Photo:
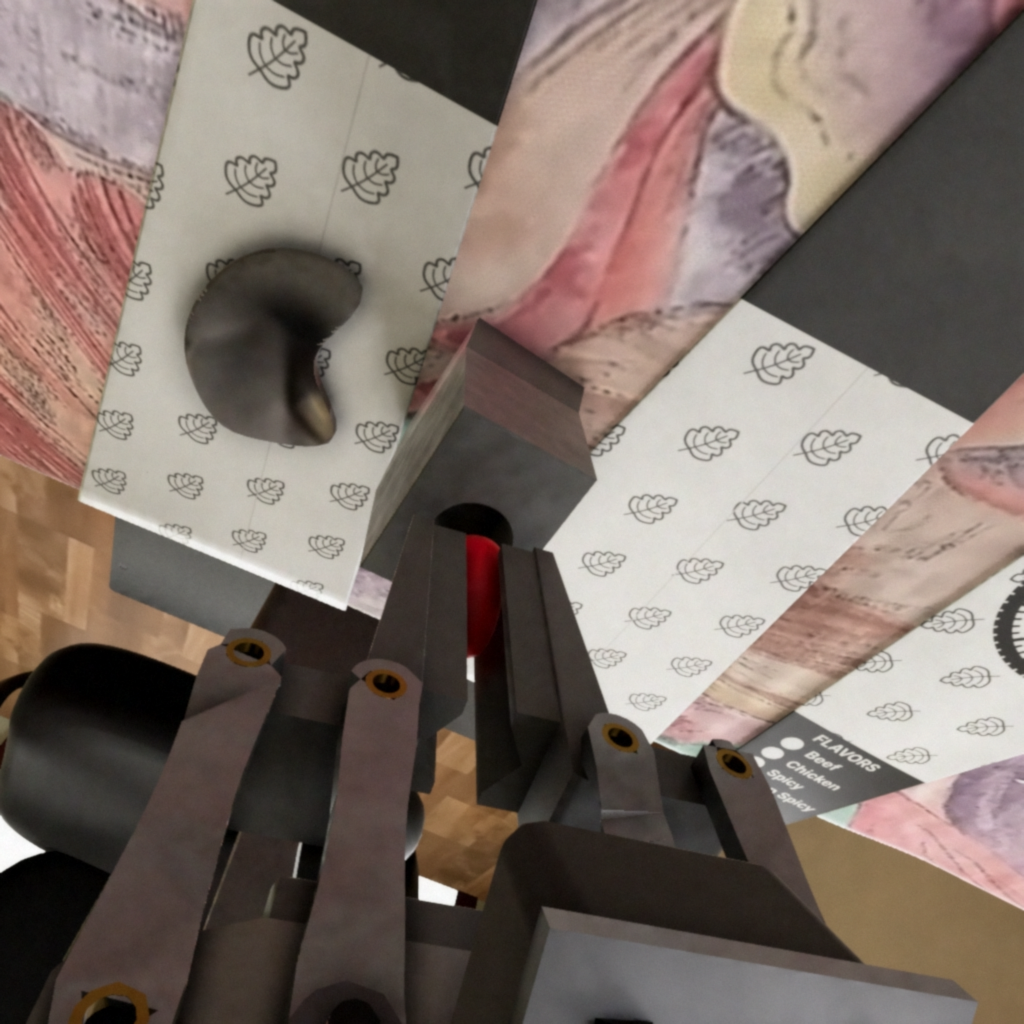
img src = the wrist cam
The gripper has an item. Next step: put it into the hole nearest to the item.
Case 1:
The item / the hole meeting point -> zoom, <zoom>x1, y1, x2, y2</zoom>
<zoom>350, 390, 620, 660</zoom>
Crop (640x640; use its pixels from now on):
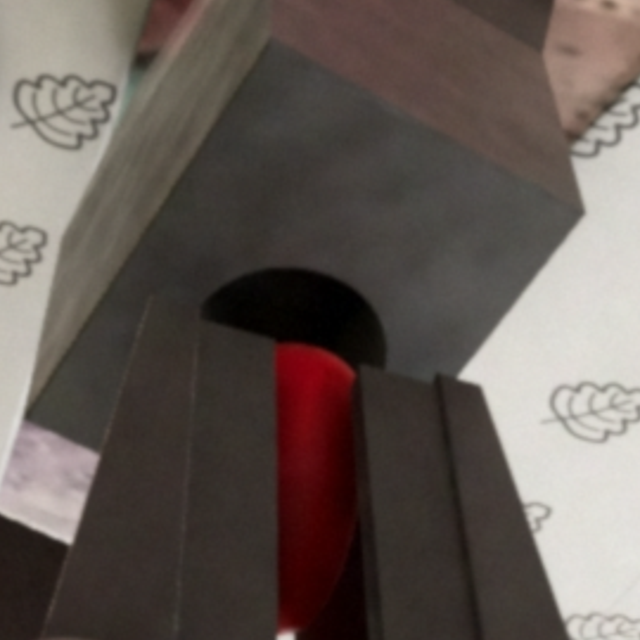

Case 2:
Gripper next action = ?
It's lined up and straight, so guide it straight in.

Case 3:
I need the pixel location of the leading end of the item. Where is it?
[289, 405]

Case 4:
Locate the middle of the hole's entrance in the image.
[286, 353]

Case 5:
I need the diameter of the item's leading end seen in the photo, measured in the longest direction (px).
153

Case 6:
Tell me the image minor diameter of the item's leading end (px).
125

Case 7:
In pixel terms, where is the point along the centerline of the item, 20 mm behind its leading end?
[285, 533]

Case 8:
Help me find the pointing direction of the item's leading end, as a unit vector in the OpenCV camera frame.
[-0.02, -0.52, 0.85]

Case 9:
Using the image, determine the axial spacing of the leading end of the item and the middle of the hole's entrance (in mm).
10.0

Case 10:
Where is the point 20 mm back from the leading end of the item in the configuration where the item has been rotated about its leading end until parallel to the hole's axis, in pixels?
[289, 533]

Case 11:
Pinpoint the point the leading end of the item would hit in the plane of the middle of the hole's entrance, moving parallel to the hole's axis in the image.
[290, 349]
